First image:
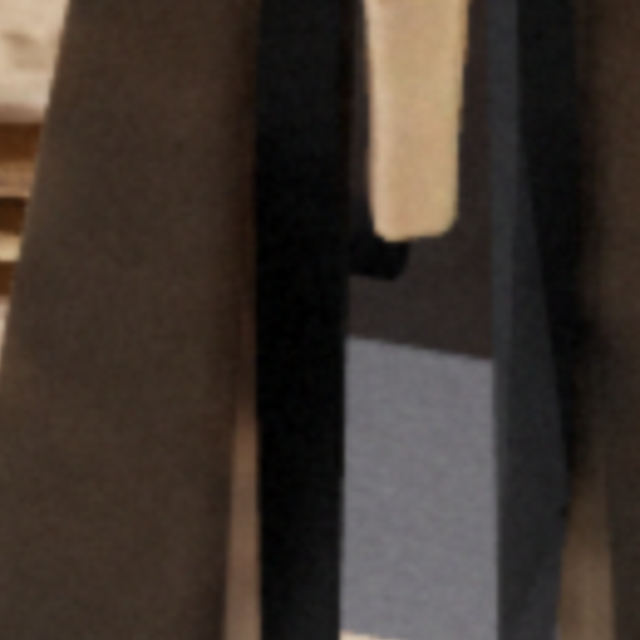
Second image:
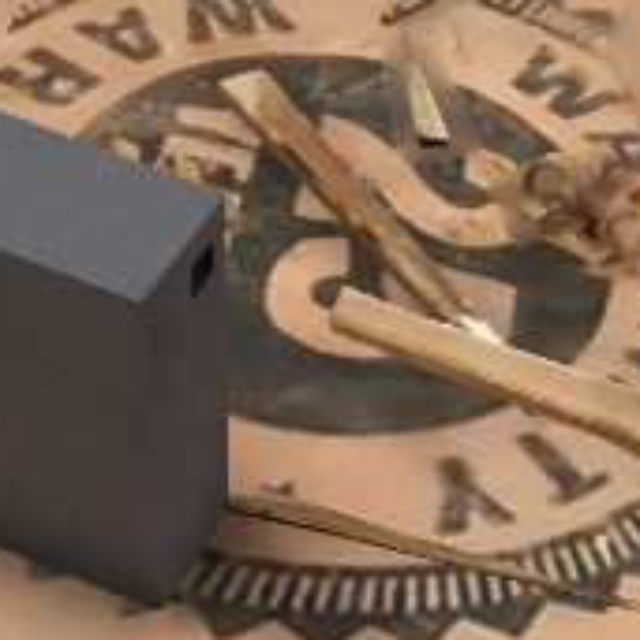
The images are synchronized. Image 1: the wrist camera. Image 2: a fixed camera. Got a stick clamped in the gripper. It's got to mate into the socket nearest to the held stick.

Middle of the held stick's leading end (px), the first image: (411, 204)
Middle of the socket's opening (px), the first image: (361, 237)
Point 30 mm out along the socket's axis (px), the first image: (351, 25)
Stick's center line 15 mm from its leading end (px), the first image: (411, 95)
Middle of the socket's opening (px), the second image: (202, 270)
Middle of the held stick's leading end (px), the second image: (338, 309)
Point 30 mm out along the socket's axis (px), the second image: (419, 351)
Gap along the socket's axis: 20.7 mm
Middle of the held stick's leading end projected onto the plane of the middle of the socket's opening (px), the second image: (183, 251)
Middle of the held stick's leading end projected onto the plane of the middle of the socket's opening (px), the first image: (414, 340)
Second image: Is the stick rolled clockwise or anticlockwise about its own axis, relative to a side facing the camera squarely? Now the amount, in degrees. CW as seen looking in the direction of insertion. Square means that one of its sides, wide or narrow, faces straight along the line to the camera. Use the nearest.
Unclear from this view: somewhere between 40° clockwise and 5° clockwise. A closer look or another angle would help.
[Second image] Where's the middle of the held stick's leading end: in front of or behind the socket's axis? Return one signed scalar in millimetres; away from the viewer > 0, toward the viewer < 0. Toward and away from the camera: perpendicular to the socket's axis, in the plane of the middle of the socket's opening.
-8.1
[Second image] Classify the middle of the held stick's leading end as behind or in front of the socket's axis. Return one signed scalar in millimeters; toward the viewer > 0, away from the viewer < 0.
8.1
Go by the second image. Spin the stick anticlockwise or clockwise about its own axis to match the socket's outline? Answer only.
Clockwise
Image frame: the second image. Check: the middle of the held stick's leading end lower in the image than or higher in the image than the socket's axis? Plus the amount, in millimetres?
1.3 mm higher
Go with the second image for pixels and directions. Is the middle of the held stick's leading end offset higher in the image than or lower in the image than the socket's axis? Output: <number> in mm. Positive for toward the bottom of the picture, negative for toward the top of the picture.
-1.3
